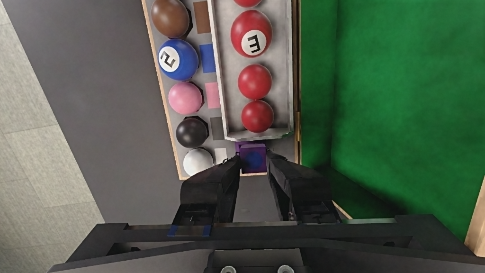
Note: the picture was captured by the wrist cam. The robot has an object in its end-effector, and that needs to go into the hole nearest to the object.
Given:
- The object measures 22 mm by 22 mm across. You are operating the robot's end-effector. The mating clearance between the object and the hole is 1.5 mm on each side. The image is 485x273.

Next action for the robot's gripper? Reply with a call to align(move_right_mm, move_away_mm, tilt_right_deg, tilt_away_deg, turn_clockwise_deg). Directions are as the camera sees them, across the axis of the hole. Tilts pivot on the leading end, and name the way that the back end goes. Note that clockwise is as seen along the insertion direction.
align(-2.3, 5.9, 0, 13, 1)
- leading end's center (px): (253, 155)
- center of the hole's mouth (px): (251, 155)
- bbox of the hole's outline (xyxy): [238, 143, 264, 166]
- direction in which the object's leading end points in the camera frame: [0.06, -0.07, 1.00]

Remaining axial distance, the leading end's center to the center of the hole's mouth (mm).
Can't tell exactly at this size: probably 0 to 21 mm. A closer look would help.
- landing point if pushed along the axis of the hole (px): (253, 149)
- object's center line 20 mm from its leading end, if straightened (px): (253, 165)
